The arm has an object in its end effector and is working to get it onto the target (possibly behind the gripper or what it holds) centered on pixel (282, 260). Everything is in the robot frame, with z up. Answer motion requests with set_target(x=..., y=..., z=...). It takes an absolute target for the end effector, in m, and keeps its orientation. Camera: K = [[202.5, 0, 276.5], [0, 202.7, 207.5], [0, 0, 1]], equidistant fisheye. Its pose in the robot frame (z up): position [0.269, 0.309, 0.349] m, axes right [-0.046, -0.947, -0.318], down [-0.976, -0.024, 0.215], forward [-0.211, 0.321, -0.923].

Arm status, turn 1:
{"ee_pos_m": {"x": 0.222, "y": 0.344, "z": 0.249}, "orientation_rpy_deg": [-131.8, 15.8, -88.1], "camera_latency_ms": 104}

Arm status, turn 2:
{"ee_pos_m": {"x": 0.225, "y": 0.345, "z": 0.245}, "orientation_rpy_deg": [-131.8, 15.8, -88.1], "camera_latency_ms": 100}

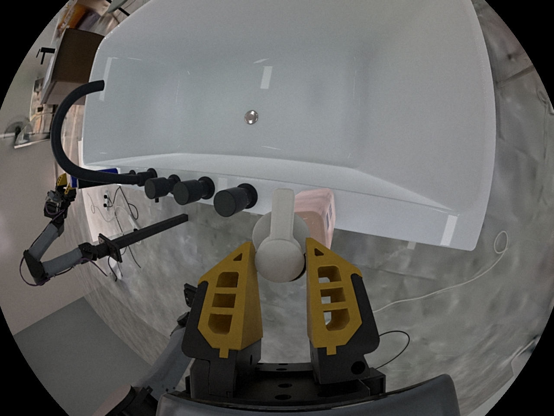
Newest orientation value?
[-131.8, 15.8, -88.1]
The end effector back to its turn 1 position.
set_target(x=0.222, y=0.344, z=0.249)
